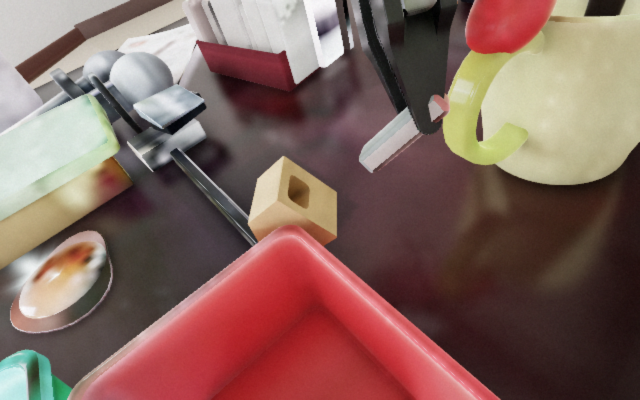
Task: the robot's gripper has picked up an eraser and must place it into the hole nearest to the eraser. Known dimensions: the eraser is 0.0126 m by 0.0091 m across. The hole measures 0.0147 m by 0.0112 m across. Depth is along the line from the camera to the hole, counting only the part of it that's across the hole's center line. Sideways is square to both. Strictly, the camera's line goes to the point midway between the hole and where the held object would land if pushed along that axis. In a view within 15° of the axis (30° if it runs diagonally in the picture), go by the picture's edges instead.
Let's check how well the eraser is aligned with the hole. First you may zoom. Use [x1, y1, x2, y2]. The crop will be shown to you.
[230, 20, 500, 290]
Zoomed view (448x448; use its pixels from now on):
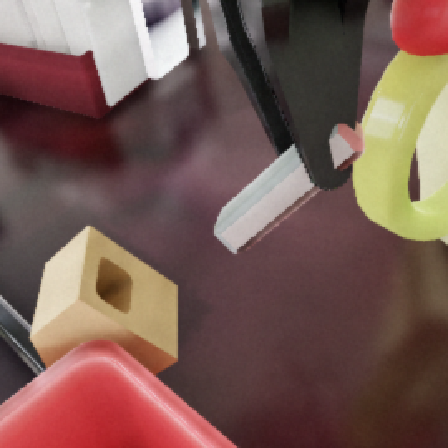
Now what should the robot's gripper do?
Tilt the eraser's back end 4° down in the image, pivoting on its leading end. Turn it 19° counterclockwise, as seen from its back end. Move the eraser 6.7 mm up in the image and 5.5 mm toward the camera. Then slide it straight in.
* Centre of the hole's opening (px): (114, 284)
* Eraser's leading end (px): (226, 235)
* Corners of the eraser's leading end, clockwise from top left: (218, 211), (243, 236), (236, 260), (208, 234)
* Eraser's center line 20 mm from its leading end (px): (292, 178)
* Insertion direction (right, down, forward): [-0.68, 0.49, 0.55]
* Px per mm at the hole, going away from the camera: 2.3
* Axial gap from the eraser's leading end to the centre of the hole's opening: 30.0 mm
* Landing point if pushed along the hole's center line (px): (140, 298)
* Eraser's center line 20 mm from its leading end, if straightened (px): (297, 183)
